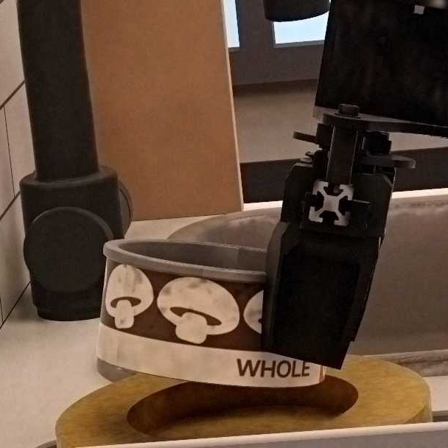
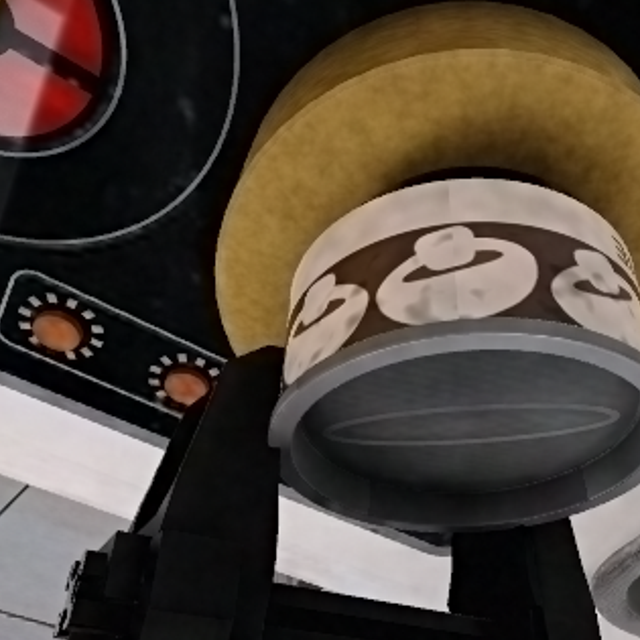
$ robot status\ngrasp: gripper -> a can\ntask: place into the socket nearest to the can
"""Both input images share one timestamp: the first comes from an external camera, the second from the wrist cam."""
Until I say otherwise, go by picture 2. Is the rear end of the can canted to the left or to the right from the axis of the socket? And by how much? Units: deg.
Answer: 1 degree left
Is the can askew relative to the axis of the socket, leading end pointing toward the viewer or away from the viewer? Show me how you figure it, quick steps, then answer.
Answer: Leading end at (460, 311)
30 mm back along its center line: (471, 452)
If it were straight, that would be at (472, 425)
The difference has a component of 31.5 px away from the viewer
At about 4.3 px/mm, that's 31.5 / 4.3 = 7.3 mm
Its rear end leans asin(7.3 / 30) = 14° that way, so its leading end points toward the viewer
Final answer: Toward
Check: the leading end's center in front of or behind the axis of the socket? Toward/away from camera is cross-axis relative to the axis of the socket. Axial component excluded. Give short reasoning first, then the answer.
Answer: Picture 2: leading end at (460, 311), socket at (465, 310)
Picture 1: leading end at (210, 366), socket at (242, 404)
Let g be the gap along the axis, d the offset away from picture 2's camera, and s the offset to the right in picture 2
s ≈ -1.0 mm
In picture 2 it looks 0.0 mm out along the axis: 0.59 g + 0.8 d = 0.0
In picture 1 it looks 11.3 mm out along the axis: 0.96 g + 0.17 d + 0.23 s = 11.3
Solving: g = 13.8 mm, d = -10.2 mm
Final answer: In front
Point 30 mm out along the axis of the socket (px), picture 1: (232, 301)
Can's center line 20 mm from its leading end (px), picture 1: (218, 295)
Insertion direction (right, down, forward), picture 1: [0.09, 0.98, 0.17]
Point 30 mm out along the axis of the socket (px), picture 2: (476, 409)
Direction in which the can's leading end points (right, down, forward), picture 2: [-0.01, -0.82, 0.57]
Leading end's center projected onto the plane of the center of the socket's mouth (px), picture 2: (456, 271)
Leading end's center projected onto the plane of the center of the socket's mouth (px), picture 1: (215, 414)
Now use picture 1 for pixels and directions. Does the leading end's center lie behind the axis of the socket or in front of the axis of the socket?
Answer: In front
